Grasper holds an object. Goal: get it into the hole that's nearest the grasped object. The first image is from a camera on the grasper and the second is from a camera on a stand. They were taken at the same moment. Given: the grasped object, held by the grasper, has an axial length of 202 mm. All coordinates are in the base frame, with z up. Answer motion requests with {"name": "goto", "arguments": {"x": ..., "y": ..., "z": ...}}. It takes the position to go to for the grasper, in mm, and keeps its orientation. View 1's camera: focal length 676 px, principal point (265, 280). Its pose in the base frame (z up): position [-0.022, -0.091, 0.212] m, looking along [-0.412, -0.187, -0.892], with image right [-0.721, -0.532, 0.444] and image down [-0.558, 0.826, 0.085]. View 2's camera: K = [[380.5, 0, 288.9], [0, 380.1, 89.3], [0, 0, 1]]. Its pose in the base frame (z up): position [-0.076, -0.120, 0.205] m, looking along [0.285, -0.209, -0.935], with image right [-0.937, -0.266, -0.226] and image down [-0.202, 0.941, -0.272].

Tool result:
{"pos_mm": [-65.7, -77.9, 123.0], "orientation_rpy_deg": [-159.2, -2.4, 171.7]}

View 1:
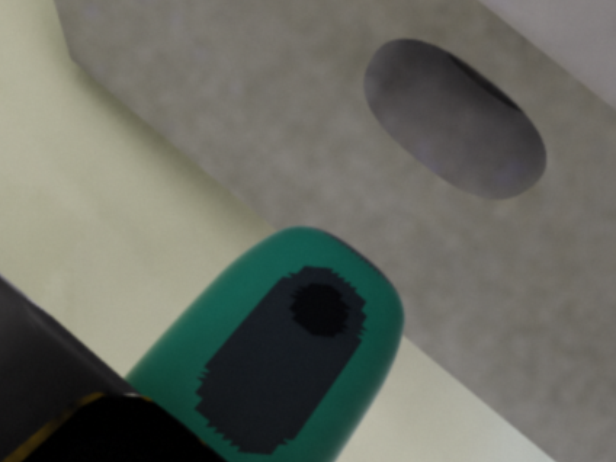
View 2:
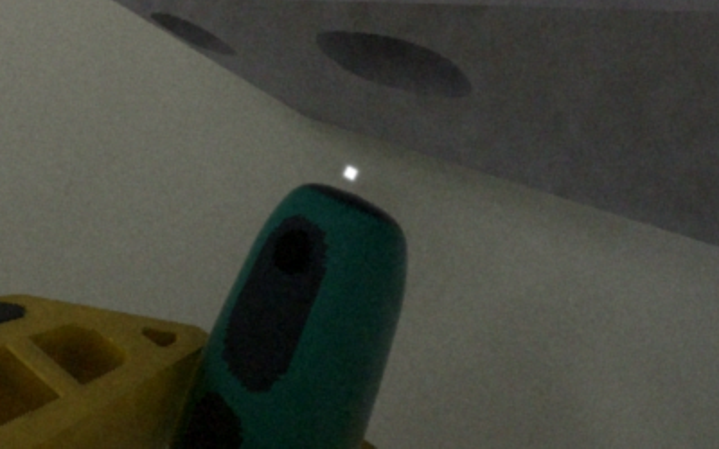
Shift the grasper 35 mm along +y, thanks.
{"name": "goto", "arguments": {"x": -65.7, "y": -42.9, "z": 123.0}}
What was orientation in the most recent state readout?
[-159.2, -2.4, 171.7]
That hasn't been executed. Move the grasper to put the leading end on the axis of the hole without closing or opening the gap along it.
{"name": "goto", "arguments": {"x": -62.9, "y": -78.3, "z": 124.1}}
